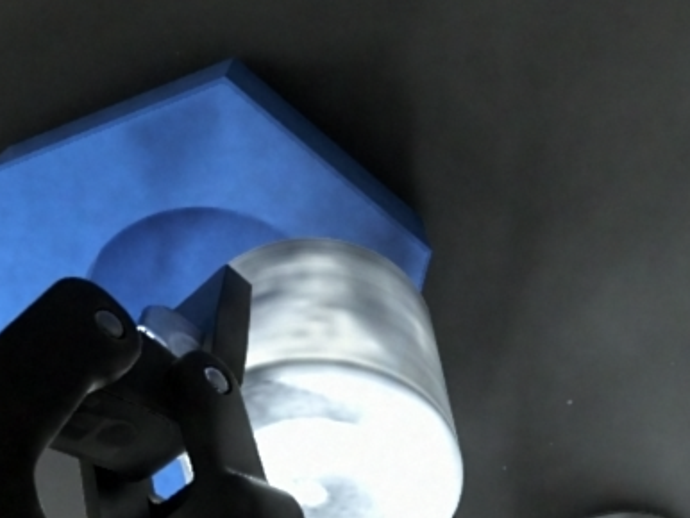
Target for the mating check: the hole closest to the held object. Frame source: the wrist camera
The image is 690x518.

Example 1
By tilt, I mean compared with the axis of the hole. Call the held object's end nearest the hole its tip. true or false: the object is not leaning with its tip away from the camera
true
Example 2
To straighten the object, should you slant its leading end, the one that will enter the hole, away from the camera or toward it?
away
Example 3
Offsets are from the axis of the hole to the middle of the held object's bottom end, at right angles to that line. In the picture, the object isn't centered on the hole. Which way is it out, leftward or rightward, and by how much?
Rightward, 24.8 mm
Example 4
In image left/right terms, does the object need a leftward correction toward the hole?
Yes
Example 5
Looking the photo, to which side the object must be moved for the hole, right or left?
Left
